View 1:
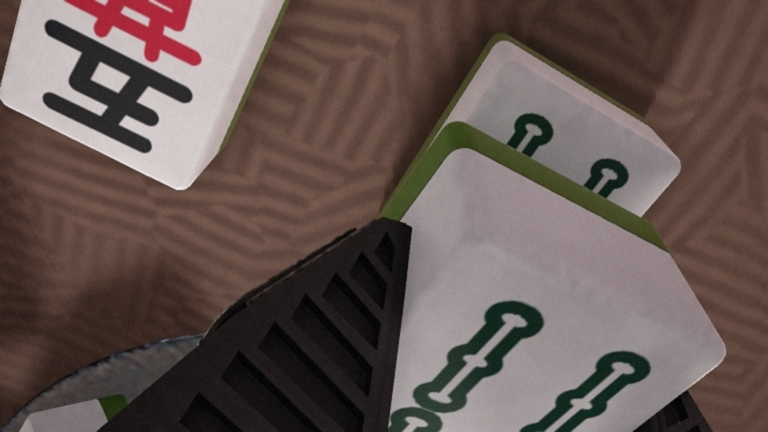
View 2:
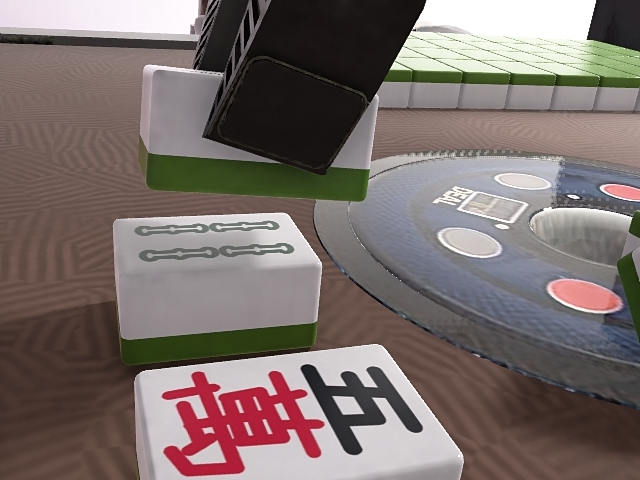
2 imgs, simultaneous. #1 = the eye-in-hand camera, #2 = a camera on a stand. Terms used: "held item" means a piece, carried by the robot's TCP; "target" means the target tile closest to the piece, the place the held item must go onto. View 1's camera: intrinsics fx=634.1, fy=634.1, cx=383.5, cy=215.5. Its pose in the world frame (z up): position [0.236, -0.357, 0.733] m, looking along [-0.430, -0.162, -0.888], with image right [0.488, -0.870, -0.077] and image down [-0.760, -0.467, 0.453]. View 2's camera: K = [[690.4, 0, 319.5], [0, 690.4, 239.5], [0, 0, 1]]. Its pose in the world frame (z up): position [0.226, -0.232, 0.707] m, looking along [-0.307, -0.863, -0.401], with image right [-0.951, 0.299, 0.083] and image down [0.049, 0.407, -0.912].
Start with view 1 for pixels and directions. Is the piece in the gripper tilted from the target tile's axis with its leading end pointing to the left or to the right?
left

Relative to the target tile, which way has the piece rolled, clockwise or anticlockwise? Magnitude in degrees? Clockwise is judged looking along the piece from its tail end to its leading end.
clockwise, 1°

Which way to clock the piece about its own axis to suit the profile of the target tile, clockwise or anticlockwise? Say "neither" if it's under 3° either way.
neither

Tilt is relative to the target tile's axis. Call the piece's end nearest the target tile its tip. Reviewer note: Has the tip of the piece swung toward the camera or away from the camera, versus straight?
The tip has swung 9° toward the camera.

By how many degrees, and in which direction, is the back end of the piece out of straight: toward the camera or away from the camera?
9°, away from the camera
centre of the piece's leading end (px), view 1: (457, 290)
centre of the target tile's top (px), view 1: (513, 229)
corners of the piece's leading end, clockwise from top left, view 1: (450, 110), (658, 223), (462, 415), (283, 348)
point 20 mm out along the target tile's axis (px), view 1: (527, 292)
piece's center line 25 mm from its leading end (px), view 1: (480, 428)
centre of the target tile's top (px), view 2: (214, 239)
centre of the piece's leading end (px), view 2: (246, 182)
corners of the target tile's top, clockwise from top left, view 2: (111, 216), (288, 210), (325, 263), (118, 276)
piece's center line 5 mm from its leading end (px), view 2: (248, 162)
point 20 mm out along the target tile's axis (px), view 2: (215, 165)
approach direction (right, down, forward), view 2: [-0.08, 0.91, 0.40]
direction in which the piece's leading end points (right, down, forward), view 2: [-0.11, 0.96, 0.24]
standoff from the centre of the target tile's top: 18 mm
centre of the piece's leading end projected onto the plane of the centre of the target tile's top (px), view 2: (244, 251)
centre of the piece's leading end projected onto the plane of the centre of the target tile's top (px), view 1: (455, 233)
